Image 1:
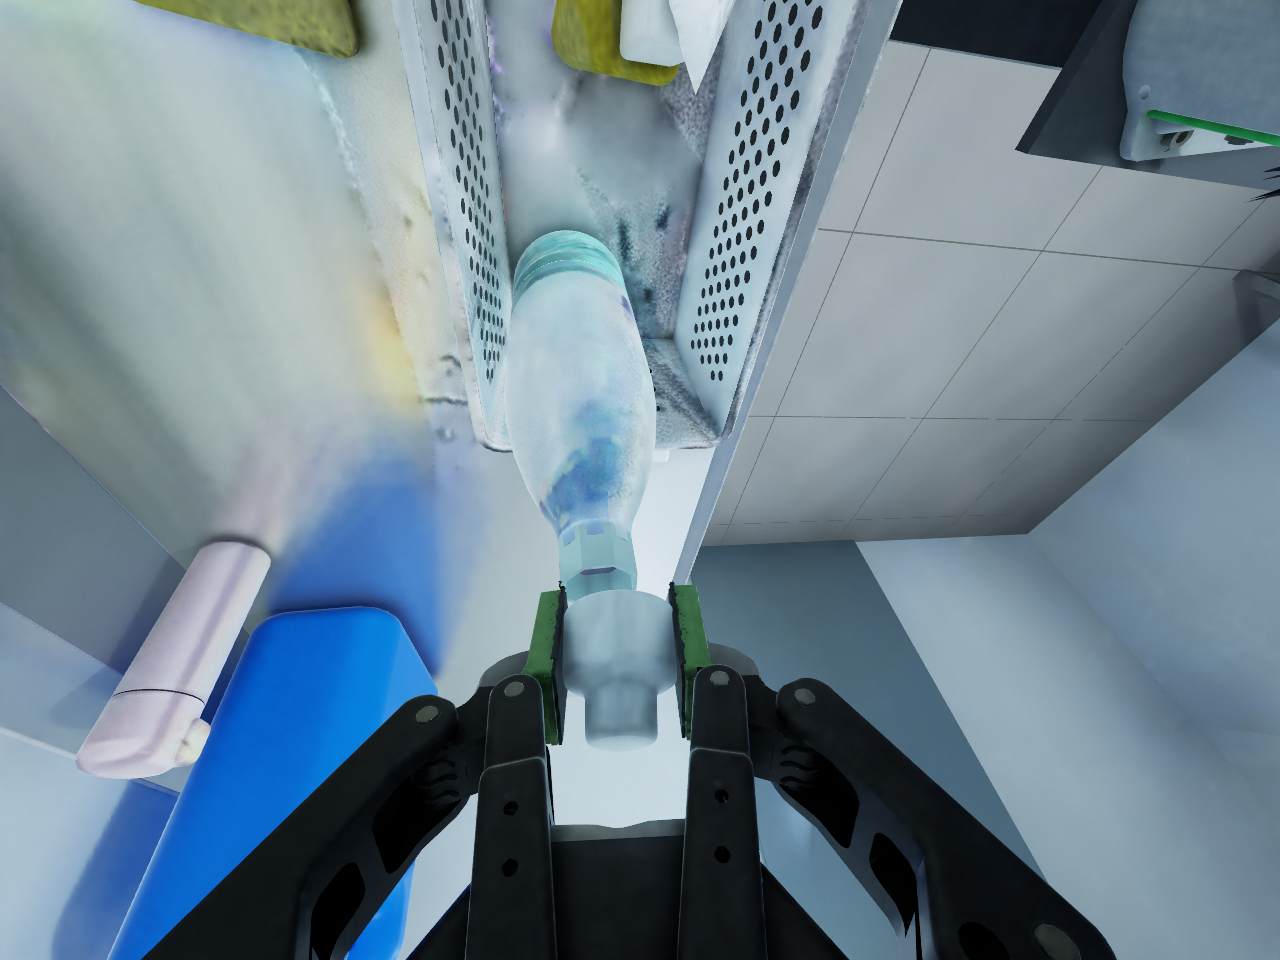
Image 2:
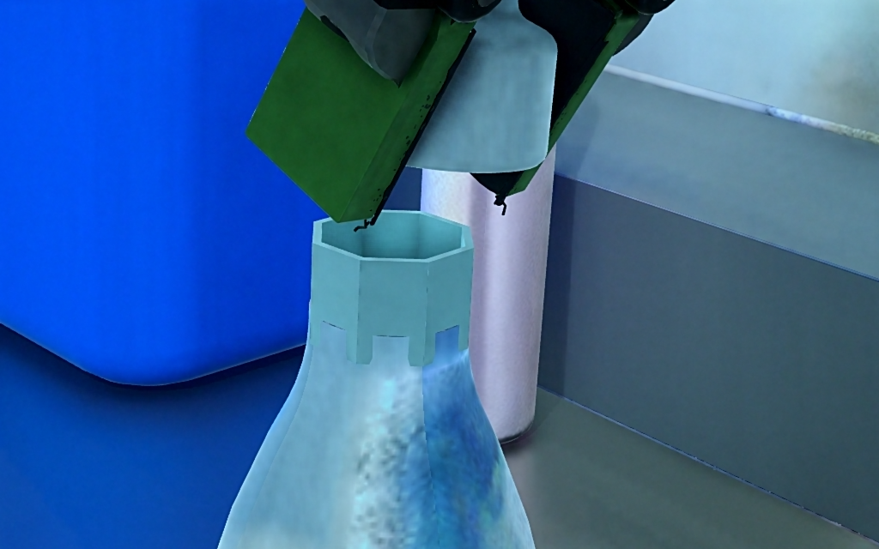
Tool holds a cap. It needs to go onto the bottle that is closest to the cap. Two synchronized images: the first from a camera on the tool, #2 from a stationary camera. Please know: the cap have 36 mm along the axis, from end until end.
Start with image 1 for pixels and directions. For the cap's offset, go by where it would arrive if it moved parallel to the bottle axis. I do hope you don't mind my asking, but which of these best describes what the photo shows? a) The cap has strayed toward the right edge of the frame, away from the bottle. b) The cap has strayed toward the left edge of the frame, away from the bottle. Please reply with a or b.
a

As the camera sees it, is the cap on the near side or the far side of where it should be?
the near side

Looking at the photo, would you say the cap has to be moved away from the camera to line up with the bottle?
Yes

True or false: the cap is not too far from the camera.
True

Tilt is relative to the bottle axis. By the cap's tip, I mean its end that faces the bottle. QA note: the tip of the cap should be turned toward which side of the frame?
Left
